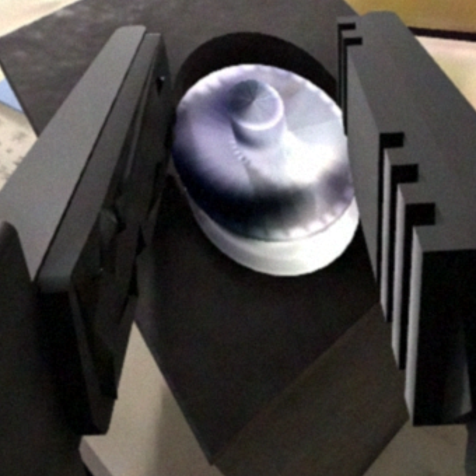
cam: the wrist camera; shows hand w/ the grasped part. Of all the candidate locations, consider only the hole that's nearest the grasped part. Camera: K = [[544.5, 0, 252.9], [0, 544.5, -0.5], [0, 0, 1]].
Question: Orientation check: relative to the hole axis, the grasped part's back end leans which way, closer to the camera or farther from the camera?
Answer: farther
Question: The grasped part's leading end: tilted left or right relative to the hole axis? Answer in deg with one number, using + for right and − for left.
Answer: 9
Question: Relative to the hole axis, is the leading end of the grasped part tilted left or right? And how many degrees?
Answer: right, 9°
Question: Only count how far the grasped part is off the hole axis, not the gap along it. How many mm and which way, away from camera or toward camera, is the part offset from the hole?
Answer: 11 mm toward the camera.
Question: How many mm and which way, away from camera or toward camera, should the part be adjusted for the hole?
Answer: 11 mm away from the camera.
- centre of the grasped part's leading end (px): [269, 180]
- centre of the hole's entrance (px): [263, 110]
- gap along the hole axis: 3 mm
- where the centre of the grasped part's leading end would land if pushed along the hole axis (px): [268, 187]
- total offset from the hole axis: 11 mm
